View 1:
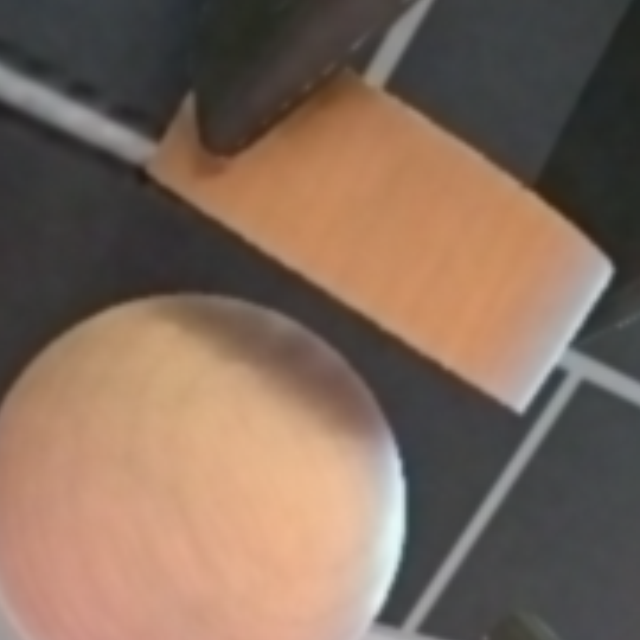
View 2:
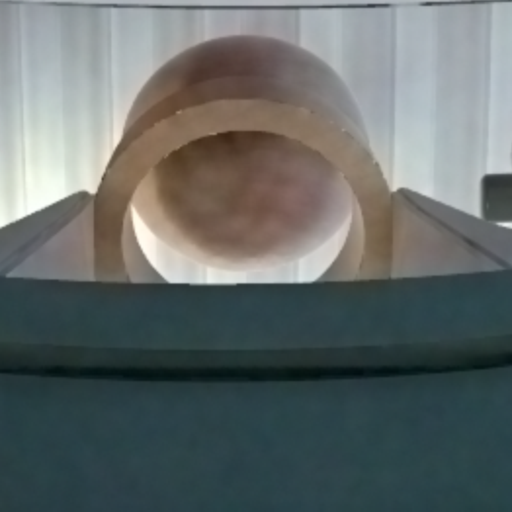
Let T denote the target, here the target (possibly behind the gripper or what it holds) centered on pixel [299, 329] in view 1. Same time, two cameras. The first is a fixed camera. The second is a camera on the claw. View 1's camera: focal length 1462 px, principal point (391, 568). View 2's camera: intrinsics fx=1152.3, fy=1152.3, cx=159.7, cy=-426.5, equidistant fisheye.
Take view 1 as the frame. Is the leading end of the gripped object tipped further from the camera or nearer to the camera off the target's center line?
nearer
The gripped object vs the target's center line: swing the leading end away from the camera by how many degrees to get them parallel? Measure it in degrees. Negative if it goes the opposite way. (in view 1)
8
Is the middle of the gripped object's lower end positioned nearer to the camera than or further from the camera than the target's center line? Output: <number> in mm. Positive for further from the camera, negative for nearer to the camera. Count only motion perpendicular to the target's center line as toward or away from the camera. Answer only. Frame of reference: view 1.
1.3
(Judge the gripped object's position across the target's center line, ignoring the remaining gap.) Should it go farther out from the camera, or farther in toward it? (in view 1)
Farther in toward the camera, 1.3 mm.
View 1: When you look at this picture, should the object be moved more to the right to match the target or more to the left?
left
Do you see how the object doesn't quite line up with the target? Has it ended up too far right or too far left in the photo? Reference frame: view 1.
It's ended up too far right.
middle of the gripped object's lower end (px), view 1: (336, 294)
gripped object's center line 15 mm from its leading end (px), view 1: (423, 154)
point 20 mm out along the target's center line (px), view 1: (411, 139)
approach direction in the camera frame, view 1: [-0.52, 0.81, 0.28]
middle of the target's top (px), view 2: (232, 198)
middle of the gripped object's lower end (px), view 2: (242, 208)
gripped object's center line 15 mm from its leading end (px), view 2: (243, 241)
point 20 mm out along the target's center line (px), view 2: (217, 253)
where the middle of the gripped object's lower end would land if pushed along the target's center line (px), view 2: (245, 197)
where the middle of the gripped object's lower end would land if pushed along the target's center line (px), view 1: (312, 335)
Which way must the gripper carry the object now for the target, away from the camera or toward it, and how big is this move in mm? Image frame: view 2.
Away from the camera, 0.6 mm.
